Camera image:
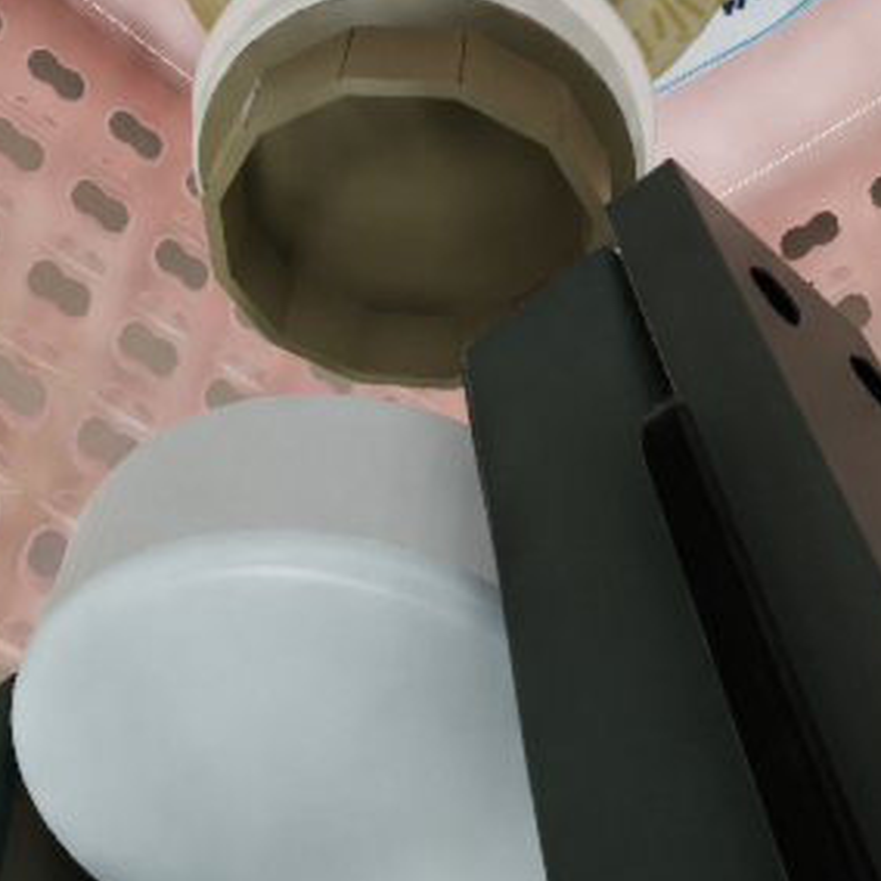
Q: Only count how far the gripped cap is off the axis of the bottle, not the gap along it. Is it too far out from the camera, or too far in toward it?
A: Too far out from the camera, 9 mm.

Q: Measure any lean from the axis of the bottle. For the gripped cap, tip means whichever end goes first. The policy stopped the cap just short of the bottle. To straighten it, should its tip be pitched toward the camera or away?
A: Its tip should be pitched toward the camera.

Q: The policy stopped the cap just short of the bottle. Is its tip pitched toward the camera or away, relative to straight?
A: Its tip is pitched away from the camera.
